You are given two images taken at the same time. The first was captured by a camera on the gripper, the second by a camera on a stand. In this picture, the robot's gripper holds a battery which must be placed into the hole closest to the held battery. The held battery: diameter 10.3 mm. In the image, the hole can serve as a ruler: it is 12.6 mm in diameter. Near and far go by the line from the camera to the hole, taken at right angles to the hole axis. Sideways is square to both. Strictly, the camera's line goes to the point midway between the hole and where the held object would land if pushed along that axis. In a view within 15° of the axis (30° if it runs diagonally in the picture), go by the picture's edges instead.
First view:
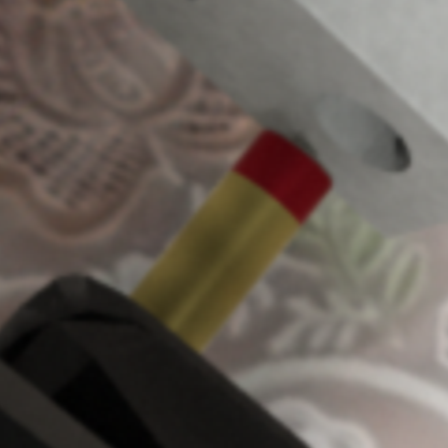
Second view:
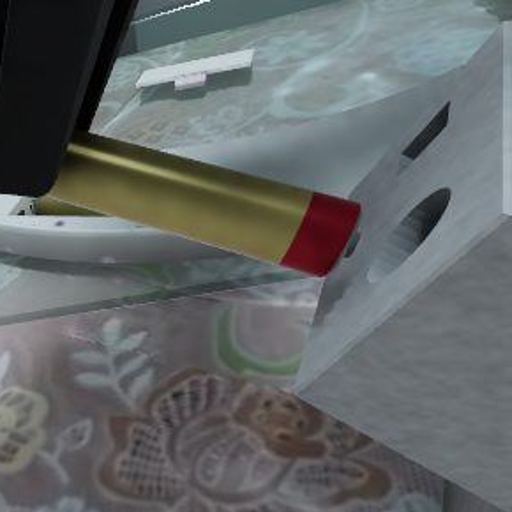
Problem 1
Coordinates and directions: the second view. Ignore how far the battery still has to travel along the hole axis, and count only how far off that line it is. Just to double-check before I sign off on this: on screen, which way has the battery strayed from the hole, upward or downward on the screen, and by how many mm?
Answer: Downward, 3.5 mm
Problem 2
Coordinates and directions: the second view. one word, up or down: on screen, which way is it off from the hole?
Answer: down
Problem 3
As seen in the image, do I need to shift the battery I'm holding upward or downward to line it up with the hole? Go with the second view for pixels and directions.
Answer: upward
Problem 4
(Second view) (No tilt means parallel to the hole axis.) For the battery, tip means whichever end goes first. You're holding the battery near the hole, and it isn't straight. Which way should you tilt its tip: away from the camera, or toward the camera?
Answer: away
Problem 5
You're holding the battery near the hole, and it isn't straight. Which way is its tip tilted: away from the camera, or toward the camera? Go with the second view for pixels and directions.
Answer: toward
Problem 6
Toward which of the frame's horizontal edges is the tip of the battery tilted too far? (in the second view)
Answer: Toward the top edge
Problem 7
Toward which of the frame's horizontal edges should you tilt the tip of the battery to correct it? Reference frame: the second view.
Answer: Toward the bottom edge
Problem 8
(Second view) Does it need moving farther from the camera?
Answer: No.
